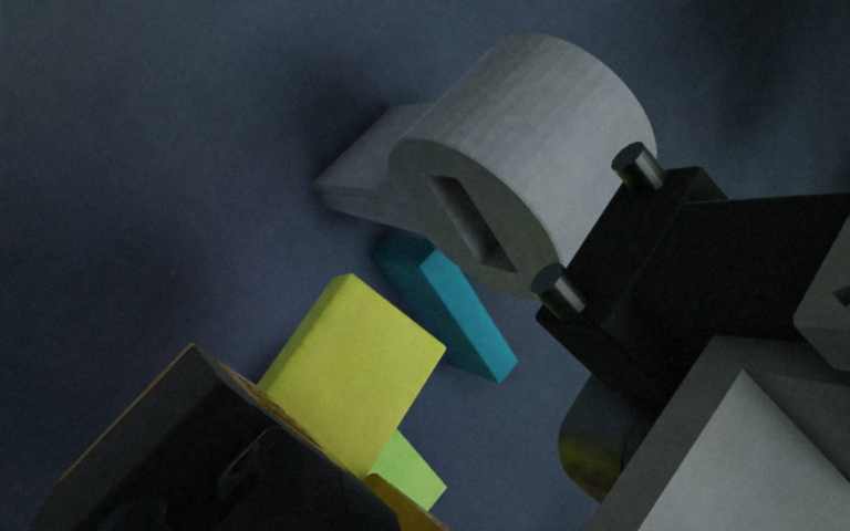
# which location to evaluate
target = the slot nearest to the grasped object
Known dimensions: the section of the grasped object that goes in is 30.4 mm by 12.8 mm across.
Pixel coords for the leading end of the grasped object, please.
[391, 310]
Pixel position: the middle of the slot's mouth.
[470, 224]
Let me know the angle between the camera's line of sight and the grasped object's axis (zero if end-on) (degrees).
75
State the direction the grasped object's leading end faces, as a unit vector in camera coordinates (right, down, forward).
[0.52, -0.78, 0.34]
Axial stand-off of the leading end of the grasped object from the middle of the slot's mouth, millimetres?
32 mm
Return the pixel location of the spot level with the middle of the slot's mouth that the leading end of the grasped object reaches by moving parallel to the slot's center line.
[472, 221]
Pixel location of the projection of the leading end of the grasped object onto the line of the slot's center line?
[390, 312]
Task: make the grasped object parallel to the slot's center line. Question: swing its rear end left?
Yes
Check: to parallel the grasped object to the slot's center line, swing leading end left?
No
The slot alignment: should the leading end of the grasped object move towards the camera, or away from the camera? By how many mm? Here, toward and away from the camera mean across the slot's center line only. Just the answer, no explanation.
2 mm away
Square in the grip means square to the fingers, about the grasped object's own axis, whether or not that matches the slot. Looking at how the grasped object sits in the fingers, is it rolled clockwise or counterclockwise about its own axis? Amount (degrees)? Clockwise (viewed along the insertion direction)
7° counterclockwise
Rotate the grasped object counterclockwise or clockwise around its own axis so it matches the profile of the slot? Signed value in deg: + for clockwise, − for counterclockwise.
20
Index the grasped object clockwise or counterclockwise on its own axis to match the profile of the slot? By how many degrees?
20° clockwise
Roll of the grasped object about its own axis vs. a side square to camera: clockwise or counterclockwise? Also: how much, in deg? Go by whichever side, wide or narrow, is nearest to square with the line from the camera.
16° clockwise
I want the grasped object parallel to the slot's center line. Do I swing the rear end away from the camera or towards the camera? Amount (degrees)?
1° towards
